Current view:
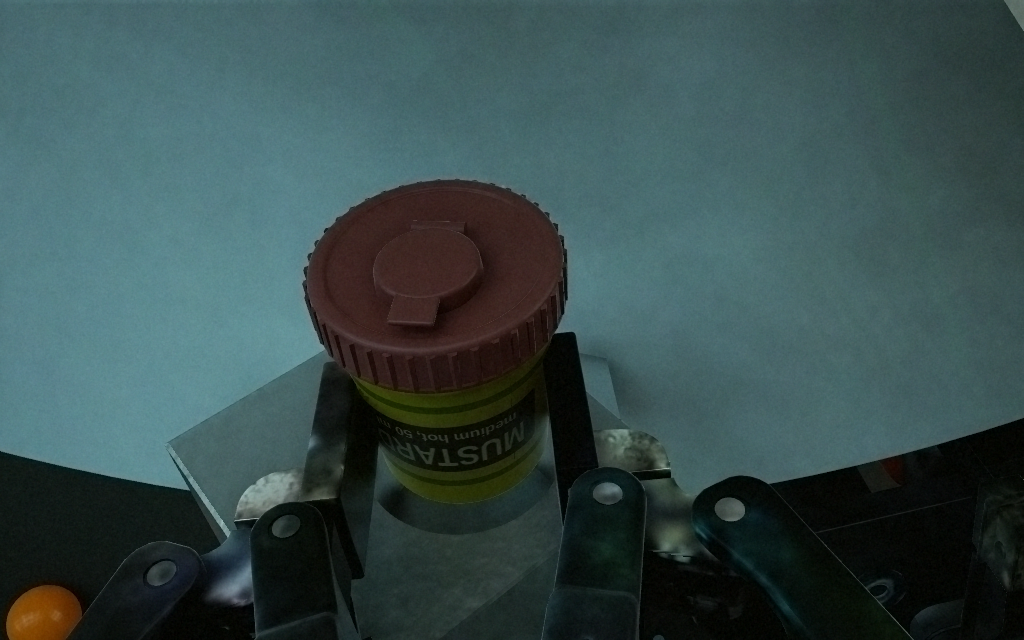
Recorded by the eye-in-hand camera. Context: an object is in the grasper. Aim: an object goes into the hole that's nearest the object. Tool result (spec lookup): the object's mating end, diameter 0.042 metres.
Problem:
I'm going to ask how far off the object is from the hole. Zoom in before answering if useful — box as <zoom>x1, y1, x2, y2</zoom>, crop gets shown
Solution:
<zoom>240, 170, 660, 590</zoom>
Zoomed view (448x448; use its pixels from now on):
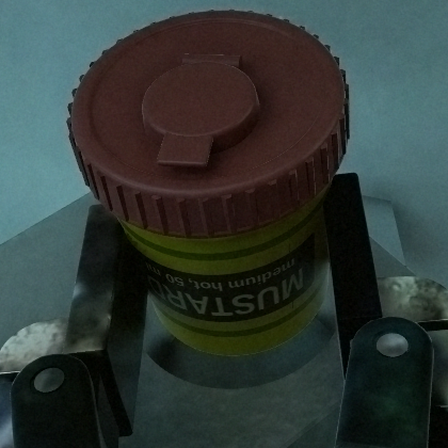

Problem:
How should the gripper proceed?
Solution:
It's lined up and straight, so guide it straight in.

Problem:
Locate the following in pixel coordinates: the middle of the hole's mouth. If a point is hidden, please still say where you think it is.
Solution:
(237, 293)

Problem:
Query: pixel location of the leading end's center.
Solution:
(240, 282)

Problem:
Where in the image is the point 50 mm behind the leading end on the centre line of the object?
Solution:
(210, 111)

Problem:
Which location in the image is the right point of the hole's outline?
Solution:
(343, 275)

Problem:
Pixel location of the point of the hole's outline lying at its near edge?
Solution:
(252, 387)

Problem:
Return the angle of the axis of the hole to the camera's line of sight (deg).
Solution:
36°

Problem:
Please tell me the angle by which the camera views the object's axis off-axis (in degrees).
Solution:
37°

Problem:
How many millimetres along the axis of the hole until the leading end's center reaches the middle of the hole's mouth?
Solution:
2.7 mm

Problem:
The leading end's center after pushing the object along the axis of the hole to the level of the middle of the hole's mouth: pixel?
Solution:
(241, 289)
